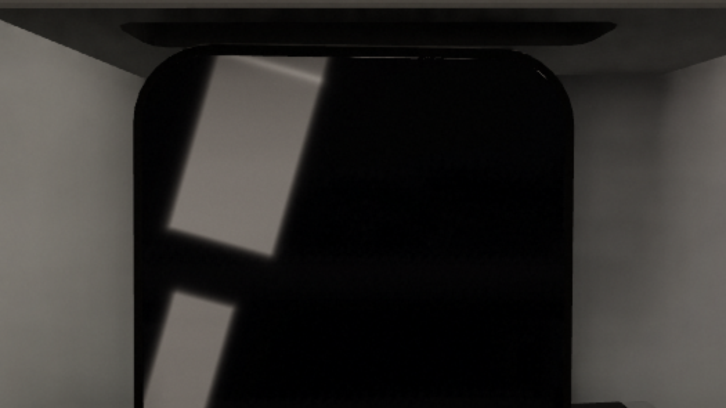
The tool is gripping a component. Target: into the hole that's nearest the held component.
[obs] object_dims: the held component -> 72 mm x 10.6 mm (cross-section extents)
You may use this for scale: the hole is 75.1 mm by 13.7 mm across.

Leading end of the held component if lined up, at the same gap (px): (373, 41)
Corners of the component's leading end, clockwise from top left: (173, 38), (536, 44), (517, 57), (195, 53)
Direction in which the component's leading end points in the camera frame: [0.00, -1.00, -0.01]
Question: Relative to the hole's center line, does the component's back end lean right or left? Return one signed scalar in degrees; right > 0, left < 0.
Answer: -1
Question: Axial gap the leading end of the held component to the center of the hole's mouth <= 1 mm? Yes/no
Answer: Yes
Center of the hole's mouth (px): (373, 35)
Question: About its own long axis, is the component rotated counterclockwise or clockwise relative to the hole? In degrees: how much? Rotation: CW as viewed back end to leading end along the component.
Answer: 0 deg
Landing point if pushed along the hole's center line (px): (358, 43)
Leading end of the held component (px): (358, 49)
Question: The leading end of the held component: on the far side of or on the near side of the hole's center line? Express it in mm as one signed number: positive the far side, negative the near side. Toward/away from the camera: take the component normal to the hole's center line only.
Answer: 4.6
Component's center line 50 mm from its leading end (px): (357, 343)
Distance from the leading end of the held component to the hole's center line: 5.3 mm
